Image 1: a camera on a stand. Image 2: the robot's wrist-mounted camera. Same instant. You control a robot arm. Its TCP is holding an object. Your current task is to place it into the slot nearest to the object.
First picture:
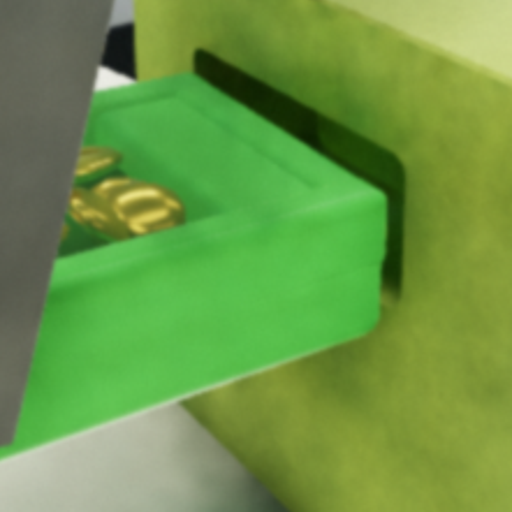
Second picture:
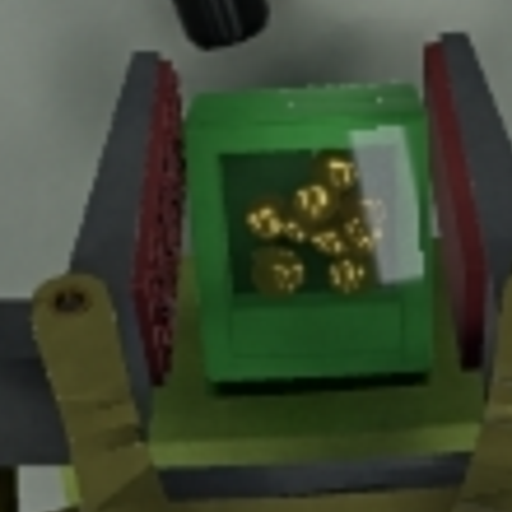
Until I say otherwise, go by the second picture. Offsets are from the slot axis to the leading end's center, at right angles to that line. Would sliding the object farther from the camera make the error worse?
Yes
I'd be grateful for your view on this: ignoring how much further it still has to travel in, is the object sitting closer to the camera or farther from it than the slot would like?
farther
